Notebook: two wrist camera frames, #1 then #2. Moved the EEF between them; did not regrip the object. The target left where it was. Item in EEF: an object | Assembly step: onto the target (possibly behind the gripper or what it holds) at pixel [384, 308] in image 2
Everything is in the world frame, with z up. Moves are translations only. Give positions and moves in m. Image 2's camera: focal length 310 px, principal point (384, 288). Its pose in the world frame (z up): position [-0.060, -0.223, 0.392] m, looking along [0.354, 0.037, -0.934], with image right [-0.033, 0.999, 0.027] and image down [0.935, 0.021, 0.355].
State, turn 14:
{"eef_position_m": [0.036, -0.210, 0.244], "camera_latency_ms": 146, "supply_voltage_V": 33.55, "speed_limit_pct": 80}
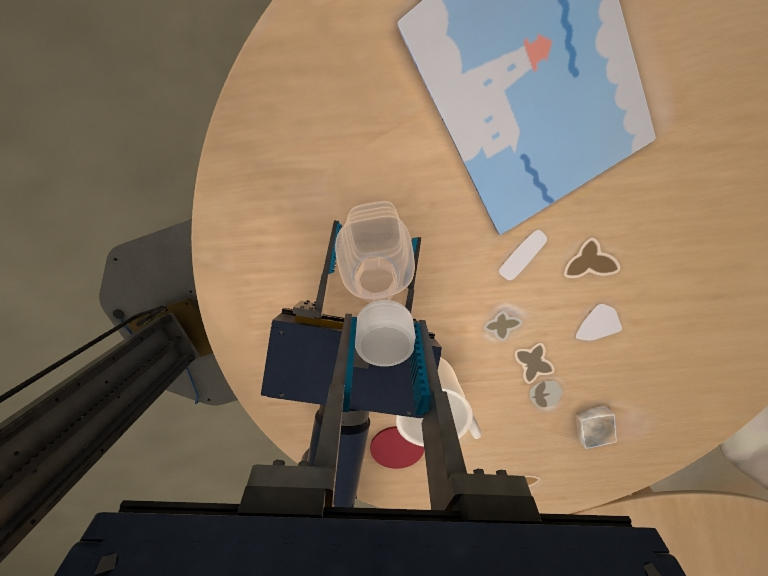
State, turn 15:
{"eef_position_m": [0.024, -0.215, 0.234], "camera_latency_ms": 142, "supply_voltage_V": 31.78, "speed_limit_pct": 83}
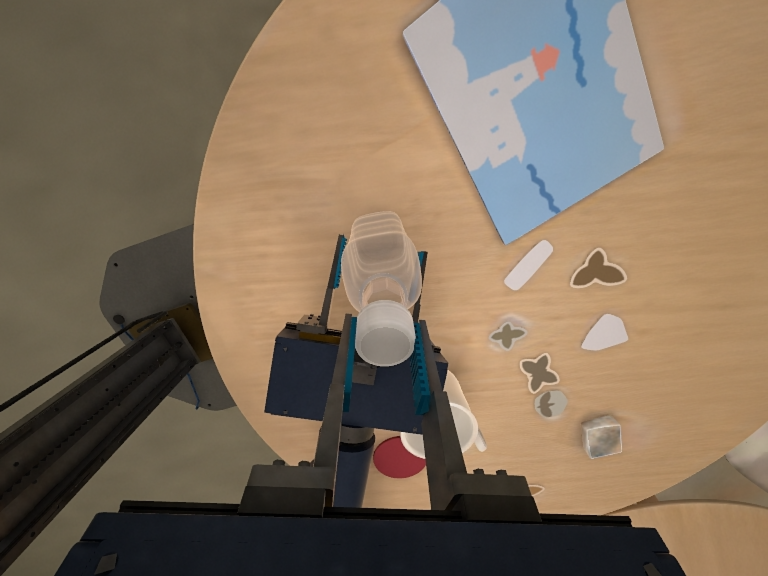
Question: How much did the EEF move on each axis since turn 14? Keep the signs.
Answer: [-0.012, -0.005, -0.010]
